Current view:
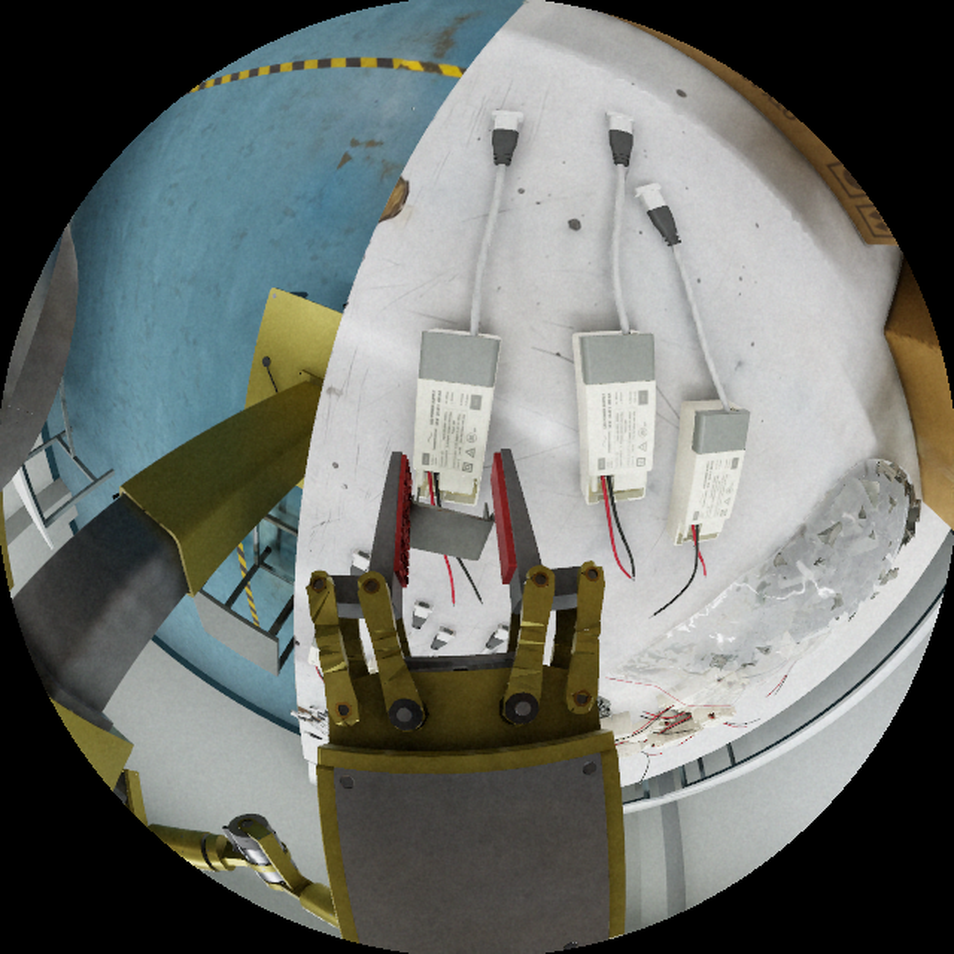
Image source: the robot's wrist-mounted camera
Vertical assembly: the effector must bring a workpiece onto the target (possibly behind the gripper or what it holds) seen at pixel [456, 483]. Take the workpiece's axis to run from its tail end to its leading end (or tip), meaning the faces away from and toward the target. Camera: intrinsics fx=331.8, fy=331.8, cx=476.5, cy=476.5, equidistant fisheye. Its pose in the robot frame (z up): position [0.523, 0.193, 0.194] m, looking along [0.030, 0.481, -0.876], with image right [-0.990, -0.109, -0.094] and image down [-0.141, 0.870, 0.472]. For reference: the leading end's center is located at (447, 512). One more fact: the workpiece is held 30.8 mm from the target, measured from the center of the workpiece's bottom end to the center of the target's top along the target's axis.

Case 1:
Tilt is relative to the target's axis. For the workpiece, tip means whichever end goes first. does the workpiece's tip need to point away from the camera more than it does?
no

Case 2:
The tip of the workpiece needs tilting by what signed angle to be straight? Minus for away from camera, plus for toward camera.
+4°

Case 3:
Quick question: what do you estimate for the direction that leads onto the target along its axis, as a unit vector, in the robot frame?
[0.00, 0.00, -1.00]

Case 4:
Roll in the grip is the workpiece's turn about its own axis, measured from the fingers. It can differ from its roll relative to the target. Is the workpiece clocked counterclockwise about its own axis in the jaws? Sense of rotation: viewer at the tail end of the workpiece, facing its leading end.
no

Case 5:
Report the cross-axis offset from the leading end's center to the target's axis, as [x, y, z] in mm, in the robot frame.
[0.2, 0.0, 0.0]

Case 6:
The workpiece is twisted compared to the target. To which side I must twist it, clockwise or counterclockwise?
Counterclockwise

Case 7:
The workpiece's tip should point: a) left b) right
b

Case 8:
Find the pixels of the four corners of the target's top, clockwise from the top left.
(440, 471), (474, 476), (472, 495), (439, 490)

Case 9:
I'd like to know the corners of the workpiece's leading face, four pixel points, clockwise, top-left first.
(418, 486), (487, 503), (474, 536), (409, 522)

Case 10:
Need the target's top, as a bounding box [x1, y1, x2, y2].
[439, 471, 474, 495]

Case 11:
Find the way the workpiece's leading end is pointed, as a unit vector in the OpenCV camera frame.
[-0.08, -0.45, 0.89]

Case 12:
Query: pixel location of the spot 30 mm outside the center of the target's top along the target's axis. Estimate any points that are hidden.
(447, 512)

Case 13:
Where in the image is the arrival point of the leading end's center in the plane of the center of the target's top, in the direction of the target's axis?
(456, 483)

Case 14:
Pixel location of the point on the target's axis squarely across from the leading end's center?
(447, 512)
